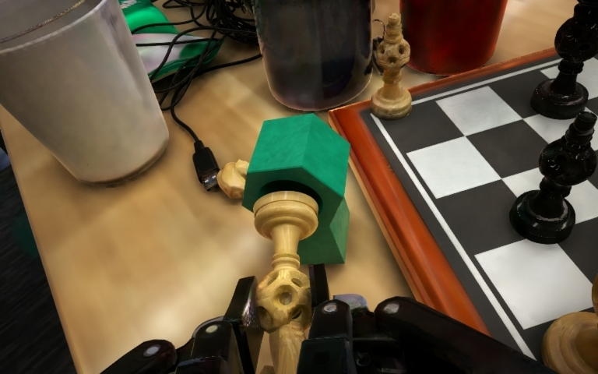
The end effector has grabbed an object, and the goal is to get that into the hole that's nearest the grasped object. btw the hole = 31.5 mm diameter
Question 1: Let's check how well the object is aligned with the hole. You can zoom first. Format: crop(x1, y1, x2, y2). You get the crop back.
crop(110, 74, 410, 374)
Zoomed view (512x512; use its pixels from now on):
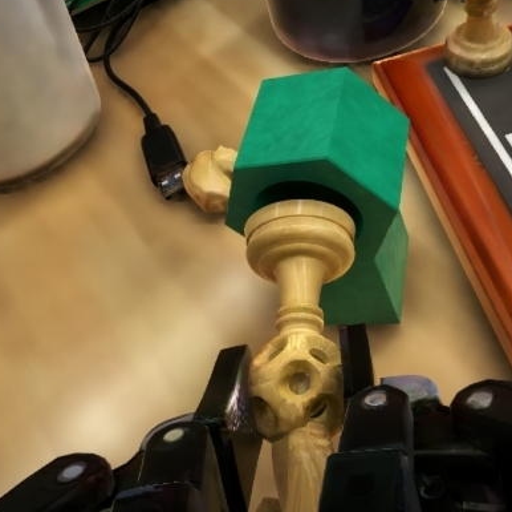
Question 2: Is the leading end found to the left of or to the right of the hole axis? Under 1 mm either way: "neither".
Left
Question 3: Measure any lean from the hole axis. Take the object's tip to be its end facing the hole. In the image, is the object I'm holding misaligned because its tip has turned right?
No
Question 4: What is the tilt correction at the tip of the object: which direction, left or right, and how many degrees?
Right, 12°
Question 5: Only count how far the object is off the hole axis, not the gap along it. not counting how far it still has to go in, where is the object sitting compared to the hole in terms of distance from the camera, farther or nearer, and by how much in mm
farther, 2 mm
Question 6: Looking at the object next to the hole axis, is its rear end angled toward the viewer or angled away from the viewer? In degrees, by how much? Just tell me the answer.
Away, 3°
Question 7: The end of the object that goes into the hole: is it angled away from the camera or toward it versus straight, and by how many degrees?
Toward the camera, 3°
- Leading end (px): (299, 231)
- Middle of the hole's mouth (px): (307, 218)
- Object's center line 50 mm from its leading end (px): (302, 409)
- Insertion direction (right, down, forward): [0.16, -0.75, 0.64]
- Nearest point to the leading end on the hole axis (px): (305, 227)
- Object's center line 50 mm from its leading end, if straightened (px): (261, 400)
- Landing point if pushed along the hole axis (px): (302, 222)
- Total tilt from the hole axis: 12°
